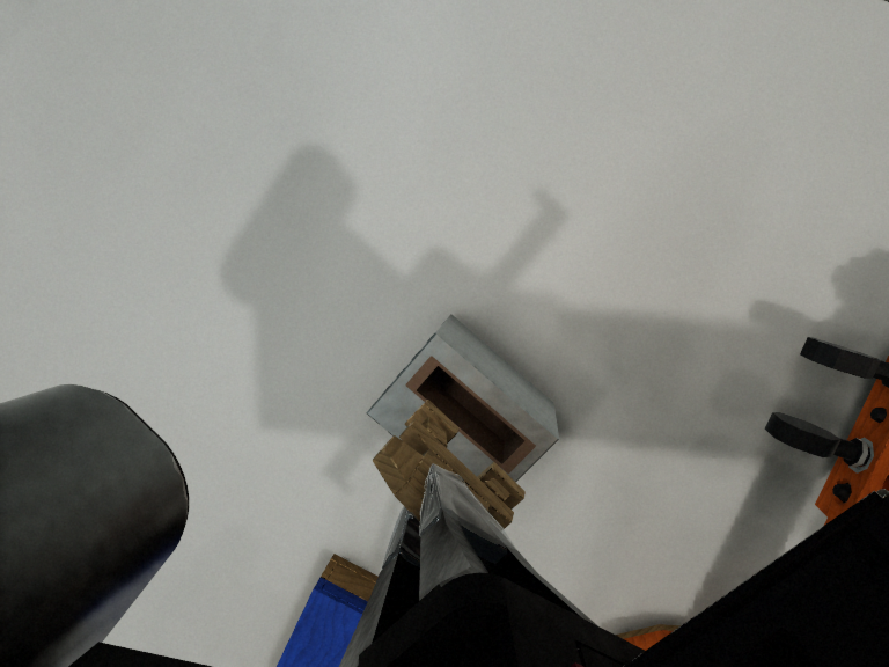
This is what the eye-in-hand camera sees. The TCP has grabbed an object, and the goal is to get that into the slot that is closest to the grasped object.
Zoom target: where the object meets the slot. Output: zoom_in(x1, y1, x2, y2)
zoom_in(360, 260, 610, 510)
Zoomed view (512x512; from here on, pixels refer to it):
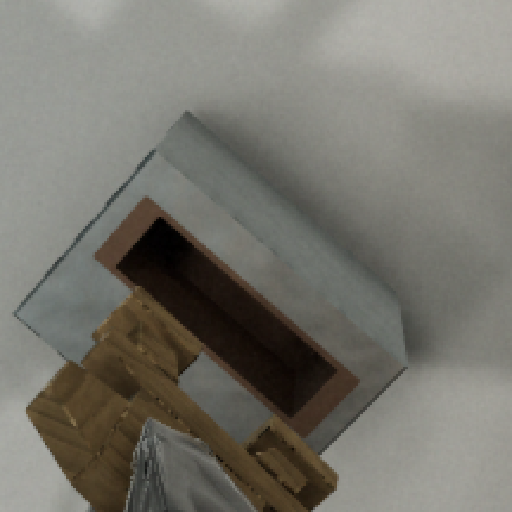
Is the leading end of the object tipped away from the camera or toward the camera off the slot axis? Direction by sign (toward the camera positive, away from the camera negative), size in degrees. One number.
3
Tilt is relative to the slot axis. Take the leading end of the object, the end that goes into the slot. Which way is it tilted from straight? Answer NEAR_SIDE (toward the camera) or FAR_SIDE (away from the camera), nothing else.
NEAR_SIDE
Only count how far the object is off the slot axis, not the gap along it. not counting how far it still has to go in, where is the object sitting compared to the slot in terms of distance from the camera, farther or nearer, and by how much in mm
nearer, 5.1 mm
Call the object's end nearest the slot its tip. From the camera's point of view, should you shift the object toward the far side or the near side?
The far side
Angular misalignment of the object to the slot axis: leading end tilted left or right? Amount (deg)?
Right, 5°
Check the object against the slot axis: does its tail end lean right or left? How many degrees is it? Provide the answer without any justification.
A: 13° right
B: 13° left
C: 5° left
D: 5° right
C
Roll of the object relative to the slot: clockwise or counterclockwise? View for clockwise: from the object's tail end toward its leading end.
Clockwise
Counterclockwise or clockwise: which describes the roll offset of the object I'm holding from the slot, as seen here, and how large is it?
Clockwise, 2°.
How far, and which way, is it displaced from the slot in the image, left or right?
2.6 mm right
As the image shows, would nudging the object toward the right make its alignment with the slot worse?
Yes
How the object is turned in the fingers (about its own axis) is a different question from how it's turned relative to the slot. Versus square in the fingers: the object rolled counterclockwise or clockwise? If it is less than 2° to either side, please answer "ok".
ok
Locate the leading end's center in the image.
[217, 399]
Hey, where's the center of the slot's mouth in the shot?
[225, 318]
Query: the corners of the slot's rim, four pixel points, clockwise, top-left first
[159, 215], [338, 370], [290, 419], [114, 266]
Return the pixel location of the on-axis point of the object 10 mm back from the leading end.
[205, 426]
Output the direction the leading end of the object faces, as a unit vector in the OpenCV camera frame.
[0.24, -0.23, 0.94]
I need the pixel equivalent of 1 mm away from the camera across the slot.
4.4
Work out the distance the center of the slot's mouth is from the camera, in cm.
24.9 cm
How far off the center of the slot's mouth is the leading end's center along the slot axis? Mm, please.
52.3 mm
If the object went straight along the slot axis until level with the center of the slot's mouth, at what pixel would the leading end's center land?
[243, 299]
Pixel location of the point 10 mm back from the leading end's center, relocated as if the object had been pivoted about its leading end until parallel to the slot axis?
[211, 425]
